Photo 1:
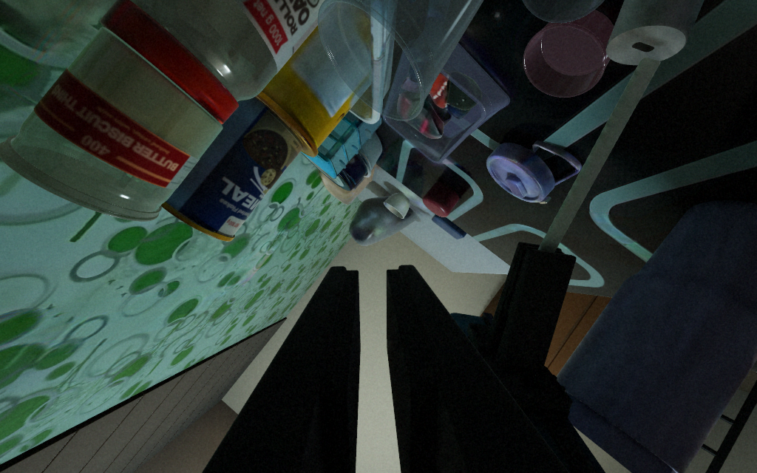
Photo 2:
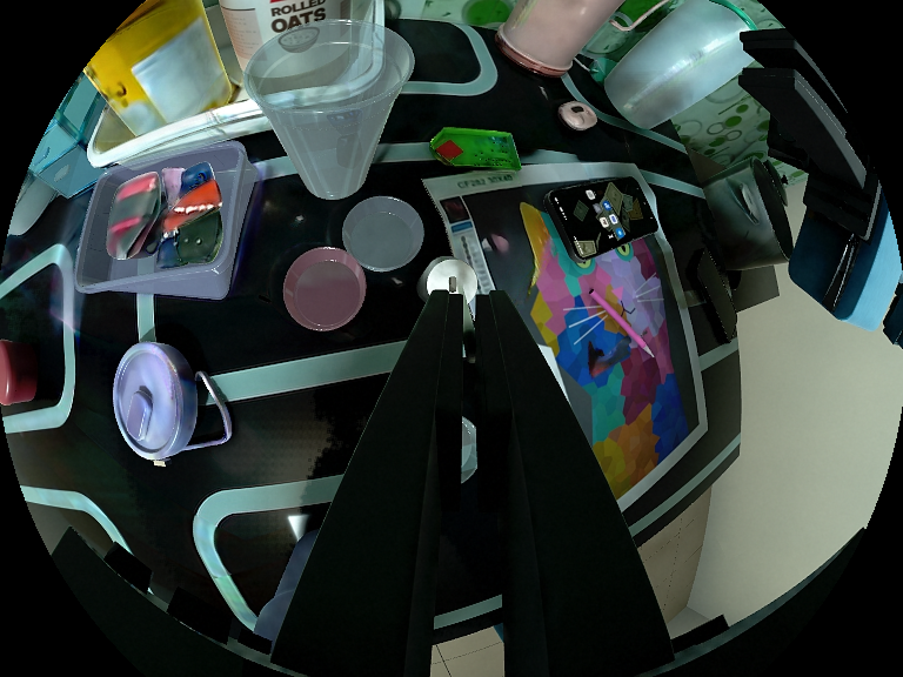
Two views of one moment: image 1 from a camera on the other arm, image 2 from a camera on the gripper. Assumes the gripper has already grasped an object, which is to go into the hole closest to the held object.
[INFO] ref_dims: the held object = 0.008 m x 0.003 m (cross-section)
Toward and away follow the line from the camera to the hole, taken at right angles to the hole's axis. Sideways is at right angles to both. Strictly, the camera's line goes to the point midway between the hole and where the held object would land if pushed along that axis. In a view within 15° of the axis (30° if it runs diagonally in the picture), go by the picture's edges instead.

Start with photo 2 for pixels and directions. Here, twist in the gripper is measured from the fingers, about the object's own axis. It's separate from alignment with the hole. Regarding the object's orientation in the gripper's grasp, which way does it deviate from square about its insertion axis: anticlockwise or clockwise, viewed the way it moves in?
Anticlockwise
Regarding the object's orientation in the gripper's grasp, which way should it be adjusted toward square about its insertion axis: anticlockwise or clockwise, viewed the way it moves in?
Clockwise
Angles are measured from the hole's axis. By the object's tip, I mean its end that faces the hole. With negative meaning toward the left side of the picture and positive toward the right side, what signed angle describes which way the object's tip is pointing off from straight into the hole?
+7°
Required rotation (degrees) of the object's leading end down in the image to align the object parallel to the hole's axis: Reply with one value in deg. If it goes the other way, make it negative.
-3
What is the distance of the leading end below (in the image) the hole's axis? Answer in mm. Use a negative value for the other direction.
+3
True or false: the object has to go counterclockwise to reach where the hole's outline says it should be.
False.
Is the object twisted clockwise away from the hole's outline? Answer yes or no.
No
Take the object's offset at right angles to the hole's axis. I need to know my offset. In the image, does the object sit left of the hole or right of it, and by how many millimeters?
Right of it, 4 mm
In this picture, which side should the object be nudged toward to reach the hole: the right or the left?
It should be nudged toward the left.
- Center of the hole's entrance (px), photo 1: [642, 47]
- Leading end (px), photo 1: [650, 60]
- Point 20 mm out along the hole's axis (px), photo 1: [626, 88]
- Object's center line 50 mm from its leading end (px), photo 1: [594, 162]
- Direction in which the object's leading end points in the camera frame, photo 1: [0.36, -0.91, -0.22]
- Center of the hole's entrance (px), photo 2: [452, 284]
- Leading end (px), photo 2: [461, 292]
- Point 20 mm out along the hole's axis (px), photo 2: [456, 289]
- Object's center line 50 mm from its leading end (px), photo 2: [463, 305]
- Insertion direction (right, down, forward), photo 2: [-0.11, -0.30, 0.95]
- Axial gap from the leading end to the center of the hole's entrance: 7 mm
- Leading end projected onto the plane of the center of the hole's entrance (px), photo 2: [459, 290]
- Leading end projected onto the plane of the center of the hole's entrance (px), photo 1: [657, 44]
